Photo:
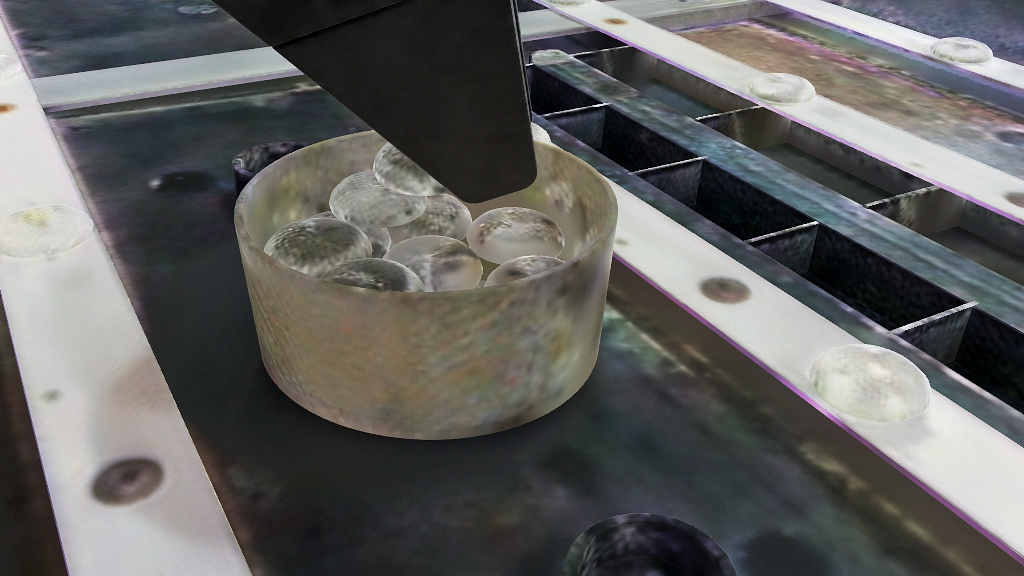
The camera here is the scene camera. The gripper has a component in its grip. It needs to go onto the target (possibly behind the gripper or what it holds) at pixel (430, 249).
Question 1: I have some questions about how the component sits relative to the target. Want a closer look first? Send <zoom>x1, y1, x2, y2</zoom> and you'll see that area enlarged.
<zoom>300, 80, 530, 310</zoom>
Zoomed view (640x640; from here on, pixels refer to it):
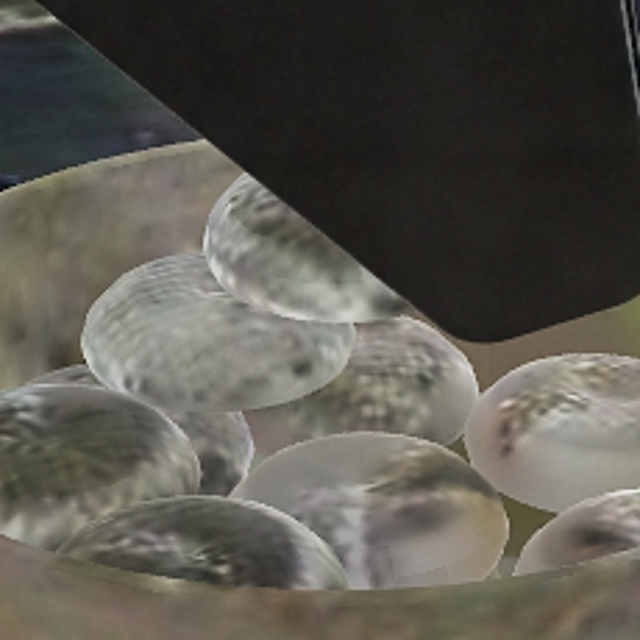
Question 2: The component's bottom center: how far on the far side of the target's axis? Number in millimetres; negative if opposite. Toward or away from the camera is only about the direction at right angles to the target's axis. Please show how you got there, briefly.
Bottom at (354, 250), target at (362, 471)
Gap along the axis ≈ 11.1 mm
Pushed straight on, it lands at (359, 436)
Its miss has a component of 34.5 px away from the camera
Scale that way ≈ 8.82 px/mm
Offset = 34.5 / 8.82 = 3.9 mm
Final answer: +3.9
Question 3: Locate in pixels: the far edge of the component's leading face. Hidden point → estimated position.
(352, 182)
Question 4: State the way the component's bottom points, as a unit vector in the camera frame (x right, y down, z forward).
[0.01, 0.82, 0.58]
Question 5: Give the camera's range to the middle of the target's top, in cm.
14.6 cm
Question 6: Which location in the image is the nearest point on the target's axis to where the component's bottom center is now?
(357, 282)
